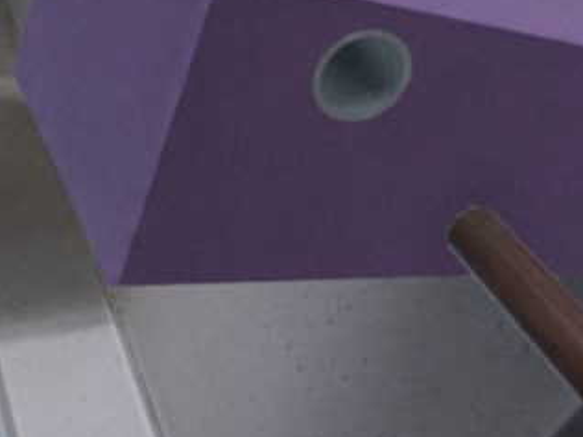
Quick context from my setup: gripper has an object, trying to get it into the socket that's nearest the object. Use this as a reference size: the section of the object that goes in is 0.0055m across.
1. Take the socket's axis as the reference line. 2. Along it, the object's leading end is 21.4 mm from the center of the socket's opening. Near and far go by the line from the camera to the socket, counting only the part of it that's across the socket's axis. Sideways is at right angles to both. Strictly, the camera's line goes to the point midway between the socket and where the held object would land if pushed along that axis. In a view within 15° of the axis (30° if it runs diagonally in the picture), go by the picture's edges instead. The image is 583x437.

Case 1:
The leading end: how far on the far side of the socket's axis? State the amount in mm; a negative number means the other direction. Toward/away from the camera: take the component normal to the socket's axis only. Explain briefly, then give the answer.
Leading end at [464, 221], socket at [363, 76]
Gap along the axis ≈ 21.4 mm
Pushed straight in, it lands at [359, 102]
Its miss has a component of 17.9 px farther from the camera
Scale that way ≈ 8.01 px/mm
Offset = 17.9 / 8.01 = 2.2 mm
=> 2.2
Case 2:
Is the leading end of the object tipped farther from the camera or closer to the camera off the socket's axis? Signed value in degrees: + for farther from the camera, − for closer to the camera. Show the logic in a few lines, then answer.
Leading end at [464, 221]
10 mm back along its center line: [536, 301]
If it were straight, that would be at [526, 291]
The difference has a component of 17.3 px farther from the camera
At about 7.15 px/mm, that's 17.3 / 7.15 = 2.4 mm
Its tail end leans asin(2.4 / 10) = 14° that way, so its leading end points closer to the camera
=> -14
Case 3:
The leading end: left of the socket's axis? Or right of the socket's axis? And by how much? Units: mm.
left, 2.1 mm
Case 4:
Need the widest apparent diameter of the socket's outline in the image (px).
90 px
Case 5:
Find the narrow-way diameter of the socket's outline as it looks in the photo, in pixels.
71 px
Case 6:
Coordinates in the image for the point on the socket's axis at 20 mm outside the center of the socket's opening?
[463, 184]
